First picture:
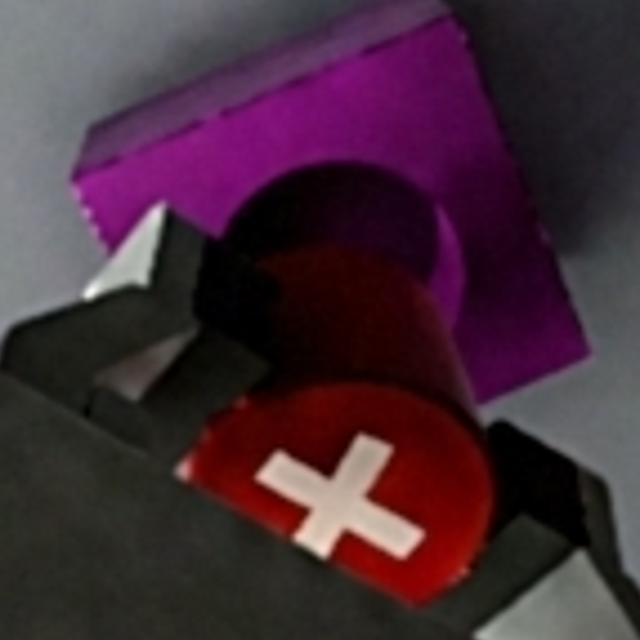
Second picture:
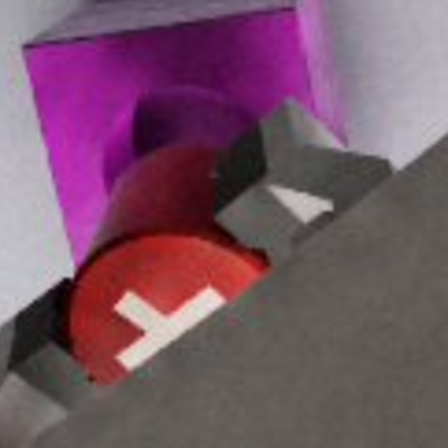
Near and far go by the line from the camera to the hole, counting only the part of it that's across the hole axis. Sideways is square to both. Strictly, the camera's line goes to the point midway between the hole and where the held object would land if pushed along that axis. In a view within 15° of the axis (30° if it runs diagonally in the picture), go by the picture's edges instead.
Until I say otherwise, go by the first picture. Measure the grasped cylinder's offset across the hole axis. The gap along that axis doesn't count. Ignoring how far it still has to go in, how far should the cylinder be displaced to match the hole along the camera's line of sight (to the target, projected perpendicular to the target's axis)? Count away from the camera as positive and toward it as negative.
-4.5 mm

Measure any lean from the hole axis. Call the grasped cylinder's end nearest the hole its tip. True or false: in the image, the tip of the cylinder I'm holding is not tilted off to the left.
True

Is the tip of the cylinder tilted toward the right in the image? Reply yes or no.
yes

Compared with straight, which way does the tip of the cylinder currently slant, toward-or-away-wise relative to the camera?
Toward the camera

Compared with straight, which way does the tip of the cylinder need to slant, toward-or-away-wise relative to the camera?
Away from the camera

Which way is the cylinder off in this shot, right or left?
It's off to the left.

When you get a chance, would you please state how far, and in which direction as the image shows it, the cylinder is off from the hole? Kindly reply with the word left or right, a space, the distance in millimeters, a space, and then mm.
left 4.4 mm

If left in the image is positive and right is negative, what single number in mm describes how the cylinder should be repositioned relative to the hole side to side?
-4.4 mm
